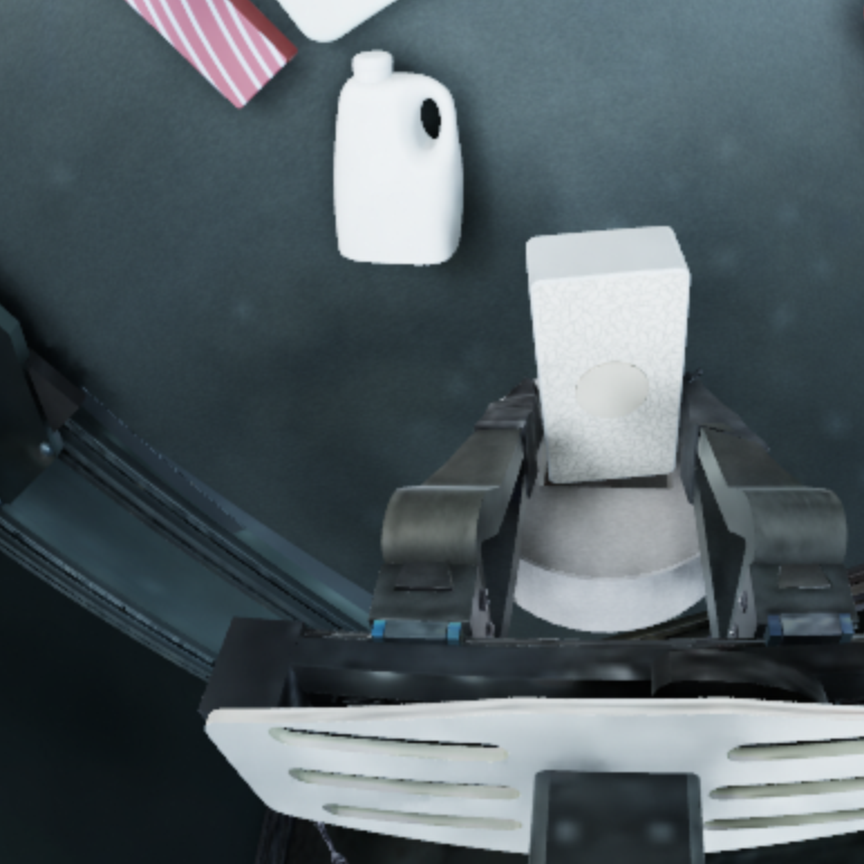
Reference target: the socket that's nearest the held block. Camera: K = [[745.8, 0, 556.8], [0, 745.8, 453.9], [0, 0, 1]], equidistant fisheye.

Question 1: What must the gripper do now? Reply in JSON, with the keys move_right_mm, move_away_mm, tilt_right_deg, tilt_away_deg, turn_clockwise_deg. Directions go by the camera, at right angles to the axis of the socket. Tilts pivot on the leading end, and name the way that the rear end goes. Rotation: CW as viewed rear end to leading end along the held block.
{"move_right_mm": -0.5, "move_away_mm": -0.1, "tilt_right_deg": 1, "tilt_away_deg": 0, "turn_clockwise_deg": 8}
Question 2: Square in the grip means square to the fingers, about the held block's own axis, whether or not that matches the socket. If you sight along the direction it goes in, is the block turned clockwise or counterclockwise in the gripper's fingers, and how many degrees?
Counterclockwise, 7 degrees
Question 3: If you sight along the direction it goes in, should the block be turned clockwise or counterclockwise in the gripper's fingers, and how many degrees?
Clockwise, 7 degrees
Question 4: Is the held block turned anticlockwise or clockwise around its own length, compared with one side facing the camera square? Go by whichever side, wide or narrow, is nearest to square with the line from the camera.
anticlockwise
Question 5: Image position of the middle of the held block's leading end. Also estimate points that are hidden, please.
[608, 454]
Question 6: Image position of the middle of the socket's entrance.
[606, 458]
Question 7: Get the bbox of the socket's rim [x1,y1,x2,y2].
[538, 429, 672, 489]
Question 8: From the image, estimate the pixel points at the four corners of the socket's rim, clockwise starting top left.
[544, 429], [670, 432], [672, 489], [538, 485]
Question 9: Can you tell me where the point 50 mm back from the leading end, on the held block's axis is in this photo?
[607, 318]
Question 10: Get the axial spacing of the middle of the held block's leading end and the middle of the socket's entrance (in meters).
0.002 m
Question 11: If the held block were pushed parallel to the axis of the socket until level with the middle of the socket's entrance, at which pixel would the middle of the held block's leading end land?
[608, 458]
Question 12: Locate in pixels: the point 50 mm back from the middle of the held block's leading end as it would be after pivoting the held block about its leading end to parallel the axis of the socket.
[610, 319]
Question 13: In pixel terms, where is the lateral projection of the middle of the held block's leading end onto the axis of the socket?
[606, 454]
